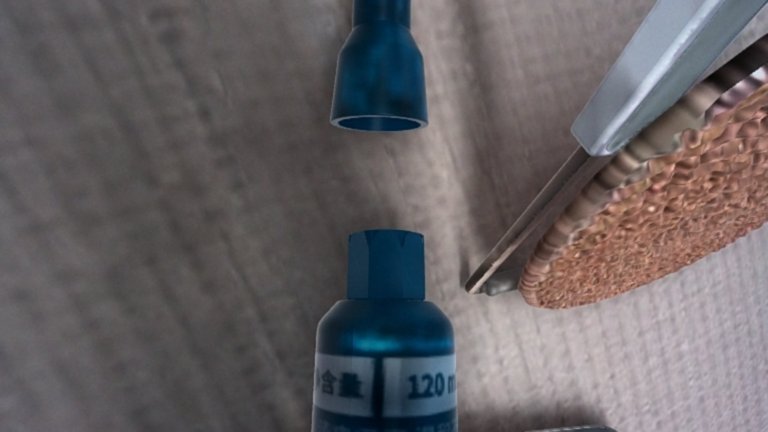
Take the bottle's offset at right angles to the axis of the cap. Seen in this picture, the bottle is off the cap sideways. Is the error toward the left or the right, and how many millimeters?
Toward the right, 3.1 mm
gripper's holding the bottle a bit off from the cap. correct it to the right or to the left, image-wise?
to the left
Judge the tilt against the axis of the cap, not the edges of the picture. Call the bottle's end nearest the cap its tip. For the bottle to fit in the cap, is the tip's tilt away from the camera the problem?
Yes
